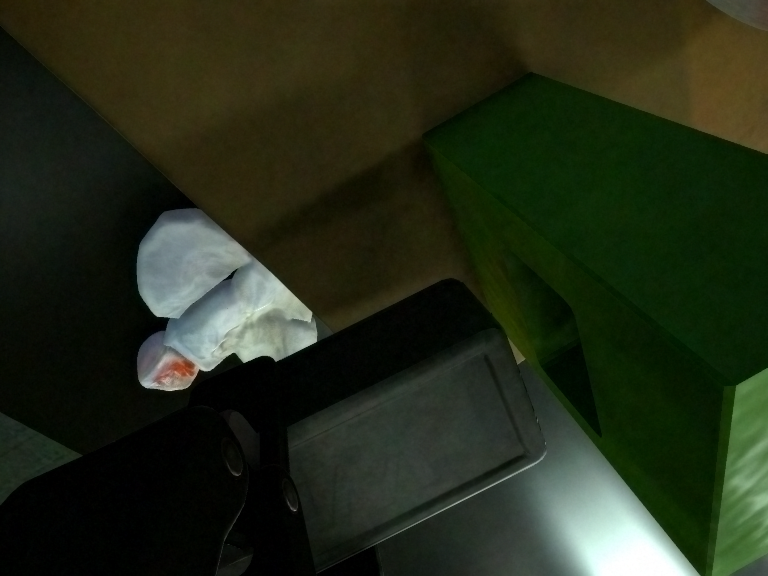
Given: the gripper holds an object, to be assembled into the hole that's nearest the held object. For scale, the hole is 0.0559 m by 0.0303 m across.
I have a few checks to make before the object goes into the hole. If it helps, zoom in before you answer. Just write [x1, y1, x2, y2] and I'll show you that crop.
[260, 136, 700, 576]
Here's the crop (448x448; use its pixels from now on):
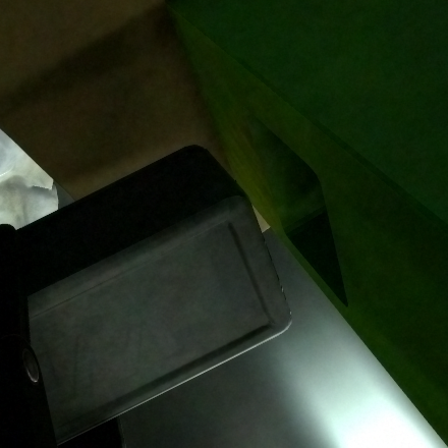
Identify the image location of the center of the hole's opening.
x=297, y=211
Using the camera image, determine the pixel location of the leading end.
x=253, y=233
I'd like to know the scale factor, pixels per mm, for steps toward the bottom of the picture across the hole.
4.2
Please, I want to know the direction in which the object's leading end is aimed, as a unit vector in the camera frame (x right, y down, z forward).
[0.89, -0.45, 0.01]
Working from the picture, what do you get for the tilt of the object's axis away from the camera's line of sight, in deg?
80
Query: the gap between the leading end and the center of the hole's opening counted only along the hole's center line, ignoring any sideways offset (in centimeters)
1.2
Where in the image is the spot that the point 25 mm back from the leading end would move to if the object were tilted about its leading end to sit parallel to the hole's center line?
x=169, y=281
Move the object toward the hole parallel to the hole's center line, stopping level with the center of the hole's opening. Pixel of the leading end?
x=291, y=211
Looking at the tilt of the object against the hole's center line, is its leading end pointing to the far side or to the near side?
Far side
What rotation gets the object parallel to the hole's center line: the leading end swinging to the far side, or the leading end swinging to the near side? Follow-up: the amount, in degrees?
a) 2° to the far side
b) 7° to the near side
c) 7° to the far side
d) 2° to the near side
d
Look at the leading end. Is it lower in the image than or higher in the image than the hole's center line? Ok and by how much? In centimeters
0.1 cm higher
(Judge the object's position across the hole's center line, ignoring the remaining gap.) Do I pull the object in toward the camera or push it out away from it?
Pull it in toward the camera, 5 mm.
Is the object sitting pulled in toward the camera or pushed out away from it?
Pushed out away from the camera, 5 mm.
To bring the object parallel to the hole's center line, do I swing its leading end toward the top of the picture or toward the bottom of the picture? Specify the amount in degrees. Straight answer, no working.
3° up
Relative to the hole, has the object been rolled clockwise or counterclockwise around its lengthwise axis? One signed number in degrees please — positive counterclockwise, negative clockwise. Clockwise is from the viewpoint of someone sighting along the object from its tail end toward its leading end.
7
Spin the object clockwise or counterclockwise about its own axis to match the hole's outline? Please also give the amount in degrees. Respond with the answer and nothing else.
7° clockwise
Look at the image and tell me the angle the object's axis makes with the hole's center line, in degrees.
4
